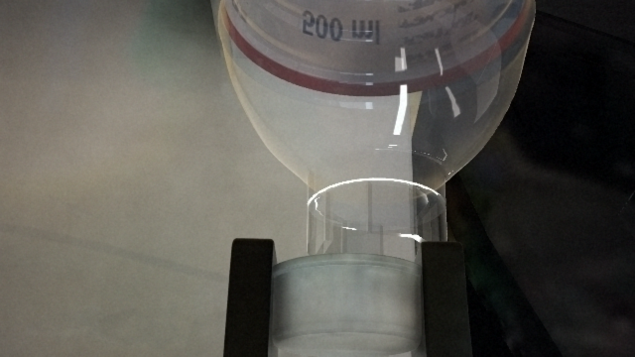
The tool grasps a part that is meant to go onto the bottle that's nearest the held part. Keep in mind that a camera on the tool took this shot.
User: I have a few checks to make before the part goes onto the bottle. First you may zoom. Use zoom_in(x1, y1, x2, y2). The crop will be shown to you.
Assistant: zoom_in(220, 27, 550, 357)
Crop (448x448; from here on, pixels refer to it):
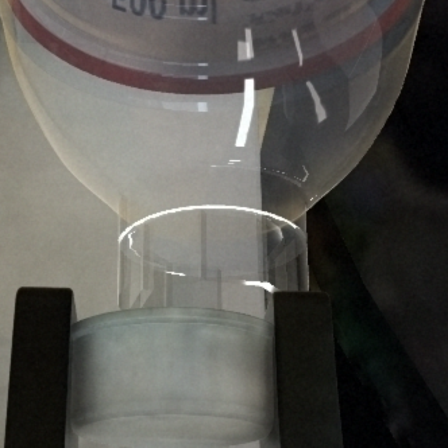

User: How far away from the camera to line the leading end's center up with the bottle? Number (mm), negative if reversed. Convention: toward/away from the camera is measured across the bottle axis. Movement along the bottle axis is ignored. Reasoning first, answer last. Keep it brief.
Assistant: Leading end at (172, 338), bottle at (212, 305)
Gap along the axis ≈ 4.1 mm
Pushed straight on, it lands at (172, 309)
Its miss has a component of 4.2 px away from the camera
Scale that way ≈ 2.4 px/mm
Offset = 4.2 / 2.4 = 1.8 mm
=> -1.8

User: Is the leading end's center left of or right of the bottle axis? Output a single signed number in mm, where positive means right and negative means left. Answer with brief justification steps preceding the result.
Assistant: Leading end at (172, 338), bottle at (212, 305)
Gap along the axis ≈ 4.1 mm
Pushed straight on, it lands at (172, 309)
Its miss has a component of 40.6 px left
Scale that way ≈ 7.55 px/mm
Offset = 40.6 / 7.55 = 5.4 mm
=> -5.4

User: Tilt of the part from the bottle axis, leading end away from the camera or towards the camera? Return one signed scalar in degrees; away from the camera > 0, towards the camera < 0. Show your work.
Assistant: If it were straight, the part would be seen about 73° from end-on
It's seen about 74° from end-on
Its tail end leans 74 - 73 = 1° away from the camera, so its leading end points towards the camera
=> -1
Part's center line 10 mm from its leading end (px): (172, 414)
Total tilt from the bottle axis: 1°
